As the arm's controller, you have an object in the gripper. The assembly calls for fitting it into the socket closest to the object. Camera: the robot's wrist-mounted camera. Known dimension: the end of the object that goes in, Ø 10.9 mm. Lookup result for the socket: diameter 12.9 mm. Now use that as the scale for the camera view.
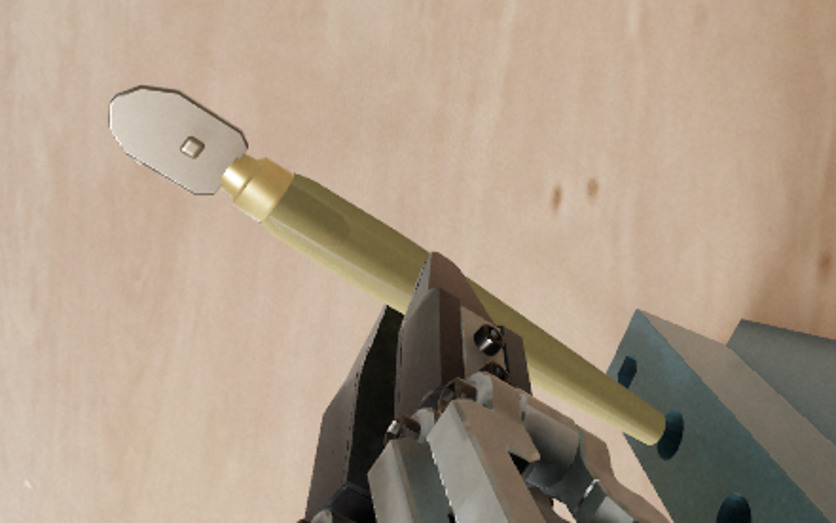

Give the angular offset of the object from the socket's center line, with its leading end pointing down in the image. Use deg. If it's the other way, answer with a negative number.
8

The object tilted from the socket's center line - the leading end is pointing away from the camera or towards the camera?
Away

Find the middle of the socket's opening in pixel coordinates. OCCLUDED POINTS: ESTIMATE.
(670, 434)

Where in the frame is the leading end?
(653, 428)

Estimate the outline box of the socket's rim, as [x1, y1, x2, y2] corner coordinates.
[656, 410, 683, 460]

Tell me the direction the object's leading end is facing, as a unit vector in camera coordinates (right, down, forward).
[0.76, 0.57, 0.31]

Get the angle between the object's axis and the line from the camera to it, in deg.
52 degrees

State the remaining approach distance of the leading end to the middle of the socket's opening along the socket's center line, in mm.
6.1 mm

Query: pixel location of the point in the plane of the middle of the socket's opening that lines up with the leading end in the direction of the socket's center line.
(673, 436)

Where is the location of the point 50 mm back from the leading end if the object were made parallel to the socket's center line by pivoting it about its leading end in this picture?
(481, 362)
